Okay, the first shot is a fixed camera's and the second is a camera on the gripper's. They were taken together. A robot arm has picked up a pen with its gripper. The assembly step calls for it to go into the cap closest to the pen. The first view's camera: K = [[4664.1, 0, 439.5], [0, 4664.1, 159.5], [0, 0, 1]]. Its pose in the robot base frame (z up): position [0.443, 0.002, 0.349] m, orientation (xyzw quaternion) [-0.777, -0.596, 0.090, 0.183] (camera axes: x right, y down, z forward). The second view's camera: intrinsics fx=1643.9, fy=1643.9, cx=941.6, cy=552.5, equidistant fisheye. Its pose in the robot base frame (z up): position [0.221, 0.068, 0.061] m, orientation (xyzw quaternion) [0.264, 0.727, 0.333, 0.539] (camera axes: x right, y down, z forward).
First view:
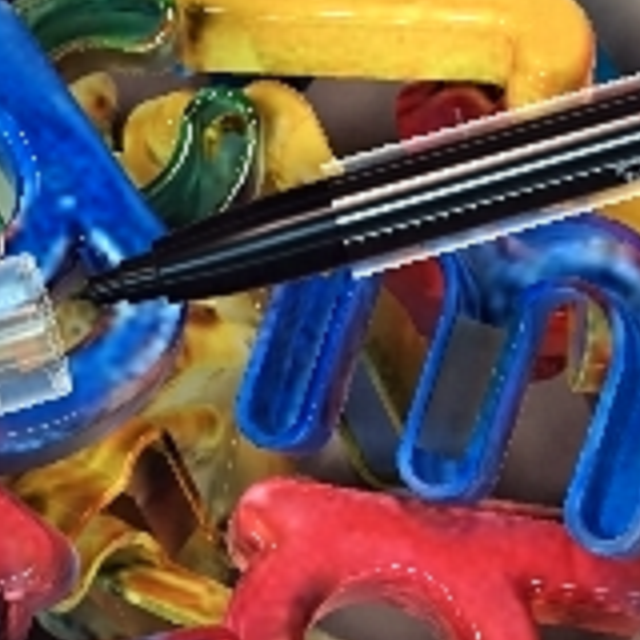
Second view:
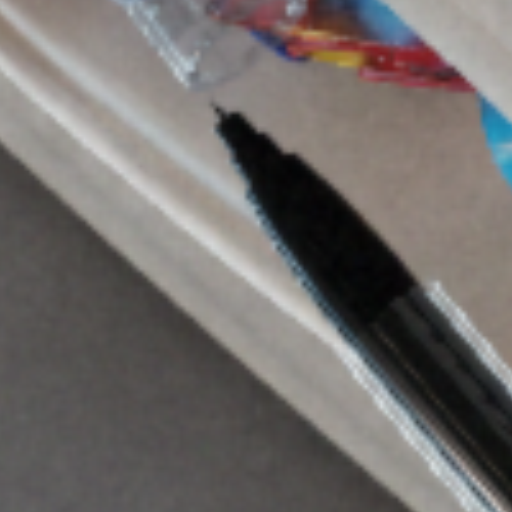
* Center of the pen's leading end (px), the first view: (63, 301)
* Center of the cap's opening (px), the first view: (50, 322)
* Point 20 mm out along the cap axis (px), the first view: (323, 240)
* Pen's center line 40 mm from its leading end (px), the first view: (618, 140)
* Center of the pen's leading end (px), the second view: (210, 100)
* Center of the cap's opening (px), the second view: (247, 41)
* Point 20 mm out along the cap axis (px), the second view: (425, 262)
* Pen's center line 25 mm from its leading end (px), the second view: (438, 380)
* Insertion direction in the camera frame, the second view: [-0.63, -0.76, -0.16]
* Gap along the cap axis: 2 mm
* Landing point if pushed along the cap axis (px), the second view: (196, 83)
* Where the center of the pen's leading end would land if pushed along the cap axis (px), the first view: (41, 307)
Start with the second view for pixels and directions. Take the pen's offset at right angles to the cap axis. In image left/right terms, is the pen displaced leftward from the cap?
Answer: Yes
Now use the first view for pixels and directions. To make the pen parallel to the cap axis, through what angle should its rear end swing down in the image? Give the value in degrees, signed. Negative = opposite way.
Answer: 0
